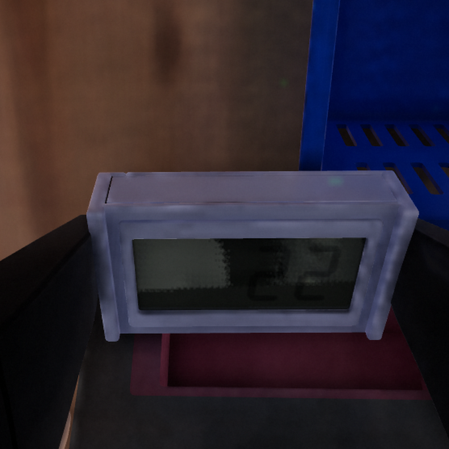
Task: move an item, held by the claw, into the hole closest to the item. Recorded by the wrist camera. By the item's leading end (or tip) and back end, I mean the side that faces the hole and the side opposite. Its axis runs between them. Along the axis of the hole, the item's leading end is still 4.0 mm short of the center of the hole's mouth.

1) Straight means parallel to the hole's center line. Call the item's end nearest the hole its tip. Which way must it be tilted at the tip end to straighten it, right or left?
left

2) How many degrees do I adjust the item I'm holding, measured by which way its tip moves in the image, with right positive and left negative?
-5.3°

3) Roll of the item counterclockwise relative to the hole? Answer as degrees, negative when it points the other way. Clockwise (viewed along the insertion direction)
1.9

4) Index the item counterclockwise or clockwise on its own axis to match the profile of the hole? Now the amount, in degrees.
Clockwise, 1.9°

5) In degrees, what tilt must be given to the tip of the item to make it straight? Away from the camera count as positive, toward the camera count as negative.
+21.3°

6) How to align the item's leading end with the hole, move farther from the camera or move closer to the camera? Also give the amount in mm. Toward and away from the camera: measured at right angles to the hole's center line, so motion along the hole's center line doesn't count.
Closer, 0.2 mm

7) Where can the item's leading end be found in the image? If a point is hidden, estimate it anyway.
(240, 316)

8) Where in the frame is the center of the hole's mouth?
(303, 343)

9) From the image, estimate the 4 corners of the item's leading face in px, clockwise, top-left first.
(113, 294), (362, 292), (381, 341), (105, 342)

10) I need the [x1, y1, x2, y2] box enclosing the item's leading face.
[105, 292, 381, 342]

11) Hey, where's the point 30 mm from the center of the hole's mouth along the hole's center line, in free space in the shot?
(328, 284)

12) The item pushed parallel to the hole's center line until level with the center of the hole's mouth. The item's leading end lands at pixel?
(239, 323)

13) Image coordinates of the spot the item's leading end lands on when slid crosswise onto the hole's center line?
(306, 336)

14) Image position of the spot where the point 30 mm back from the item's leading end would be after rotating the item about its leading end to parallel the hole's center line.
(247, 250)
